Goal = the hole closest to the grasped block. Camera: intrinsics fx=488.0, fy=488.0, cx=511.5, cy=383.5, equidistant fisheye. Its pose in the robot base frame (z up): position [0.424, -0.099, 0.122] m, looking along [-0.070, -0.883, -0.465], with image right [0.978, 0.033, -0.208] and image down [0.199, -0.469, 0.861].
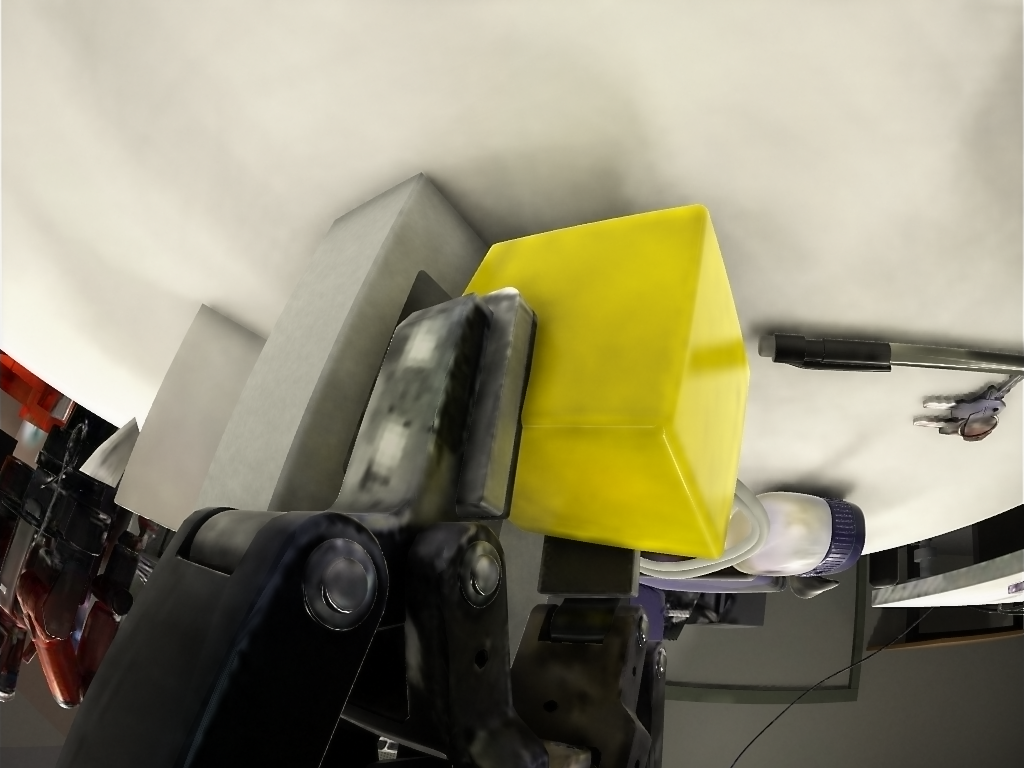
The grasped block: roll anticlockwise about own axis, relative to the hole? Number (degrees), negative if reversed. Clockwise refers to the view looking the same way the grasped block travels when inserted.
-7.2
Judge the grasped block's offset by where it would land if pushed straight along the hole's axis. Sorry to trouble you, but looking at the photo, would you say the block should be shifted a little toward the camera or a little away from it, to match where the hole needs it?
toward
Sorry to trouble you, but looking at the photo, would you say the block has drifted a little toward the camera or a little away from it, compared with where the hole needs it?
away
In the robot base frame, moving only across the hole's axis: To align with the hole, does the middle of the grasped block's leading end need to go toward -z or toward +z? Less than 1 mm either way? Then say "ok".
+z
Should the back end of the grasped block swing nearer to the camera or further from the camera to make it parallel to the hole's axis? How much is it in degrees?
further, 1.9°
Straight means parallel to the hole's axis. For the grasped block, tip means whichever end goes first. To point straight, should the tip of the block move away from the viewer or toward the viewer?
toward
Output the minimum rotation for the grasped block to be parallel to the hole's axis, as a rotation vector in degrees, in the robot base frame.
[-3, 4, 1]
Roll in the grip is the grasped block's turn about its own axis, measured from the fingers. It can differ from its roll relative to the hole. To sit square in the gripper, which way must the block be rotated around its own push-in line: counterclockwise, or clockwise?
It must be rotated counterclockwise, by 5.6 degrees.
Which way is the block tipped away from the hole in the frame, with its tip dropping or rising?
rising
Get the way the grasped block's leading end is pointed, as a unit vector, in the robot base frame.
[-0.82, -0.56, -0.09]
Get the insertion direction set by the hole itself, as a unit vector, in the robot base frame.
[-0.82, -0.58, 0.00]
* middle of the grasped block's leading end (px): [505, 392]
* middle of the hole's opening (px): [458, 416]
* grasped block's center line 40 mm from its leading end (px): [674, 390]
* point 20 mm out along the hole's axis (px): [530, 410]
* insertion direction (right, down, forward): [-0.82, 0.11, 0.57]
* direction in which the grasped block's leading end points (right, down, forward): [-0.80, 0.02, 0.59]
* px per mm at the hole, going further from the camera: 2.8
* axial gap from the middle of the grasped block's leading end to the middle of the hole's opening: 10 mm
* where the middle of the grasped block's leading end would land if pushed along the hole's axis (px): [471, 396]
